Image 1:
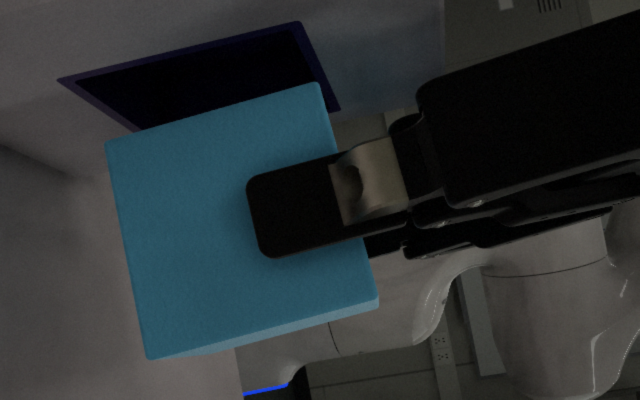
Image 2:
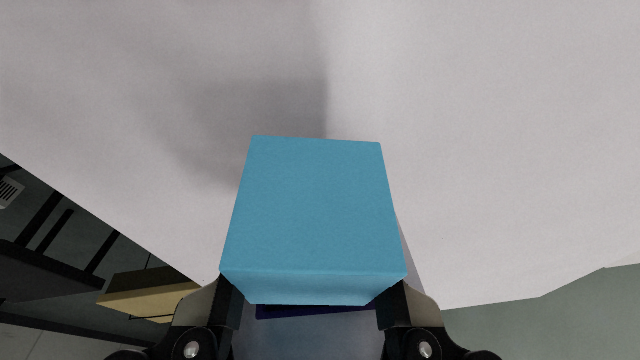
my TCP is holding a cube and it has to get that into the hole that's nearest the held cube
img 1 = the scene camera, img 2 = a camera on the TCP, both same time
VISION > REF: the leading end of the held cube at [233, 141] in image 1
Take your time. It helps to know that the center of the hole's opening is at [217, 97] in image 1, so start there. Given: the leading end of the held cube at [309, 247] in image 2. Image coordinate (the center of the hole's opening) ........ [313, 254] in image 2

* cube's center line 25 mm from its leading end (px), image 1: [251, 217]
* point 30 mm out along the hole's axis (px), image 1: [228, 188]
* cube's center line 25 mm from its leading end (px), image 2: [311, 229]
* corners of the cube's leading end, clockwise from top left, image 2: [265, 201], [355, 205], [365, 306], [248, 304]
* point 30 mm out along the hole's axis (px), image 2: [318, 230]
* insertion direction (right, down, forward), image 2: [-0.11, 0.67, 0.74]
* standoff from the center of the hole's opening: 14.1 mm
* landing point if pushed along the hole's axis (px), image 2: [308, 257]
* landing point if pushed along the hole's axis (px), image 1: [227, 100]
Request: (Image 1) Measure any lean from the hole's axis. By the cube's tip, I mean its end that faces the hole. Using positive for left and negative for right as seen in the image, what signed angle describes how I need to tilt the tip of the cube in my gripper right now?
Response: -6°
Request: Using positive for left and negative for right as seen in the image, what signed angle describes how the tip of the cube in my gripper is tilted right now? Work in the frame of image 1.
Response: 6°
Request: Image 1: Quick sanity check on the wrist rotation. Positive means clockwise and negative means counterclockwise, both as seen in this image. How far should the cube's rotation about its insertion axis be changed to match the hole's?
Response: -5°
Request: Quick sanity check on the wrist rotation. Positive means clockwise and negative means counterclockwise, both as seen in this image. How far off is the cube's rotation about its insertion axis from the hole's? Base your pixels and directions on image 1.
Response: 5°
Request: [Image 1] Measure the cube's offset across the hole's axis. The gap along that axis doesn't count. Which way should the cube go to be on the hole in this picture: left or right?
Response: left
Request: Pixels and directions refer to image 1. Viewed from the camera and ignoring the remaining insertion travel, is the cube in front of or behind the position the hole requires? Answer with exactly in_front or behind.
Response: behind
